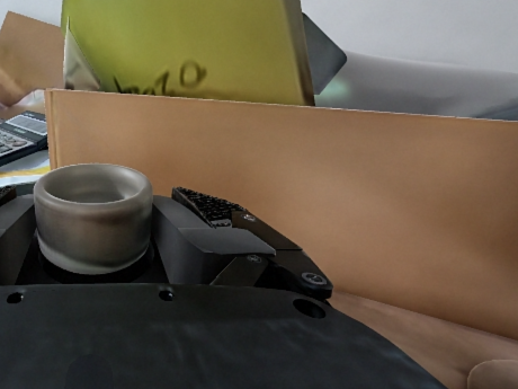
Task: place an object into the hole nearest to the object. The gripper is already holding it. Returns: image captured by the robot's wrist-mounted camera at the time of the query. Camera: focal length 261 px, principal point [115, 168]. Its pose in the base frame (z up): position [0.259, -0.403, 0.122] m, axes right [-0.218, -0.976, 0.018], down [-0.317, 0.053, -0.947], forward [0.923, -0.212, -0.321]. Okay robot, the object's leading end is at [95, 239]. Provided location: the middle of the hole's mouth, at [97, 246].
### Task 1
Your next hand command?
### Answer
Move the object 1 mm right and 5 mm to the near side. Then slide it straight in.
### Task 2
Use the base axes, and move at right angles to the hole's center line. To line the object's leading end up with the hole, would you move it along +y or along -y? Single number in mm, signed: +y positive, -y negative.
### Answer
0
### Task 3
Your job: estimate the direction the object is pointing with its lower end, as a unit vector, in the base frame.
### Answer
[0.01, 0.00, -1.00]
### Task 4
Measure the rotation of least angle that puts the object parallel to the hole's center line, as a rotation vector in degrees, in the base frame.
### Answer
[0, 0, 0]
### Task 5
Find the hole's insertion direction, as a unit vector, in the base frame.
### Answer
[0.00, 0.00, -1.00]
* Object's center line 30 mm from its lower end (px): [94, 191]
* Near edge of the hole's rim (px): [97, 290]
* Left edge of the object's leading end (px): [42, 240]
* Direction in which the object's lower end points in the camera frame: [-0.02, 0.94, 0.33]
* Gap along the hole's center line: 2 mm
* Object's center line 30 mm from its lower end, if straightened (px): [94, 191]
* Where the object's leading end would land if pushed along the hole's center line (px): [95, 241]
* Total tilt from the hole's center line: 0 degrees
